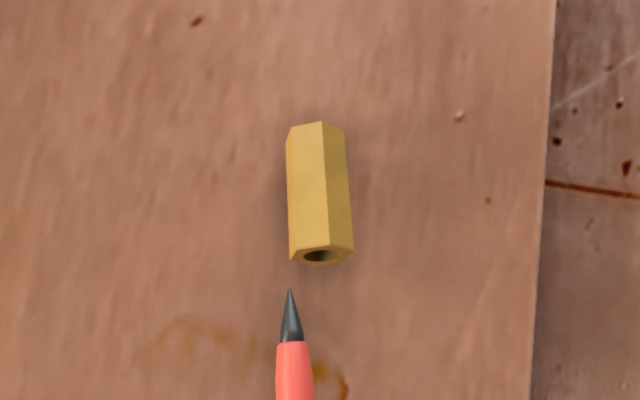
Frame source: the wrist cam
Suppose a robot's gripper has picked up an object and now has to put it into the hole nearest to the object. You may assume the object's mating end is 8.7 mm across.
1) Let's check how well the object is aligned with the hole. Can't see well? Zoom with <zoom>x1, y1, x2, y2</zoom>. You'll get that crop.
<zoom>160, 180, 380, 400</zoom>
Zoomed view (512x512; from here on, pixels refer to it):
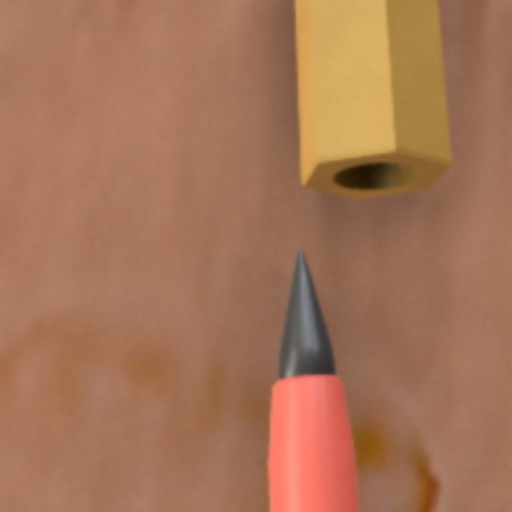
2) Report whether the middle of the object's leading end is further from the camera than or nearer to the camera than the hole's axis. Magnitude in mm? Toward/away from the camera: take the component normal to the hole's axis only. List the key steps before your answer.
Leading end at (300, 252), hole at (375, 176)
Gap along the axis ≈ 9.4 mm
Pushed straight in, it lands at (297, 169)
Its miss has a component of 11.0 px nearer to the camera
Scale that way ≈ 2.78 px/mm
Offset = 11.0 / 2.78 = 4.0 mm
Answer: 4.0 mm nearer
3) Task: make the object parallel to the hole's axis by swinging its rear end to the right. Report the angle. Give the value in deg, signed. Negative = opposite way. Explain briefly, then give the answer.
Leading end at (300, 252)
20 mm back along its center line: (311, 444)
If it were straight, that would be at (307, 444)
The difference has a component of 4.0 px to the right
At about 9.83 px/mm, that's 4.0 / 9.83 = 0.4 mm
Its rear end leans asin(0.4 / 20) = 1° that way, so its leading end points to the left
Answer: -1
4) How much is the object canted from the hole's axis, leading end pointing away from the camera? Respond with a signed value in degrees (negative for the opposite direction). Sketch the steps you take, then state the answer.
Leading end at (300, 252)
20 mm back along its center line: (311, 444)
If it were straight, that would be at (307, 444)
The difference has a component of 0.2 px further from the camera
At about 1.21 px/mm, that's 0.2 / 1.21 = 0.2 mm
Its rear end leans asin(0.2 / 20) = 1° that way, so its leading end points nearer to the camera
Answer: -1
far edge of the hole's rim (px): (375, 189)
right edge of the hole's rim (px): (418, 174)
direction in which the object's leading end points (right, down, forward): [-0.08, -0.92, 0.39]
